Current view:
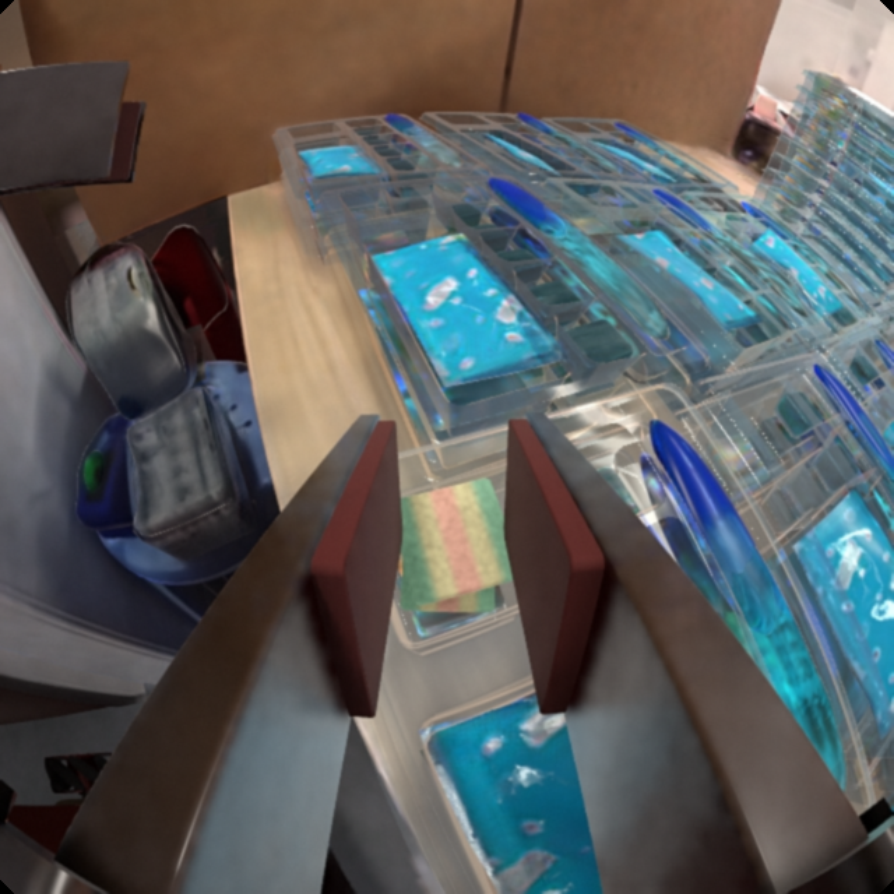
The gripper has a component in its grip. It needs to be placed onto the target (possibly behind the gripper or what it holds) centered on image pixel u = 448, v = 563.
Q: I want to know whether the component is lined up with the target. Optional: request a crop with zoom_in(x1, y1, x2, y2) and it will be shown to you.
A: zoom_in(340, 470, 560, 690)
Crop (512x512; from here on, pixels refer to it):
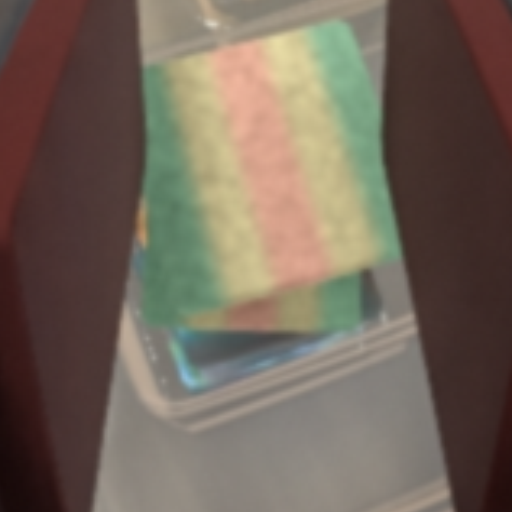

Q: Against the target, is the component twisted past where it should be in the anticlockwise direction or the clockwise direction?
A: anticlockwise

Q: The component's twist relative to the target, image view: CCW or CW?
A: CCW
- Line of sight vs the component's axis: 21°

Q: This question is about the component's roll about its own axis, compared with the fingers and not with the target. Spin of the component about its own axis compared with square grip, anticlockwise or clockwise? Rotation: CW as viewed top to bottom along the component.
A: Anticlockwise
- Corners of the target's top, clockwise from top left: (151, 111), (357, 119), (364, 328), (139, 323)
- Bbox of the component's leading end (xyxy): [119, 30, 425, 320]
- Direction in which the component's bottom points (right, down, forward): [0.00, 0.55, 0.83]
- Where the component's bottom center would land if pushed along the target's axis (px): (254, 220)
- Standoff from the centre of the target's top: 14.5 mm
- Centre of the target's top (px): (253, 218)
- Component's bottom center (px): (266, 168)
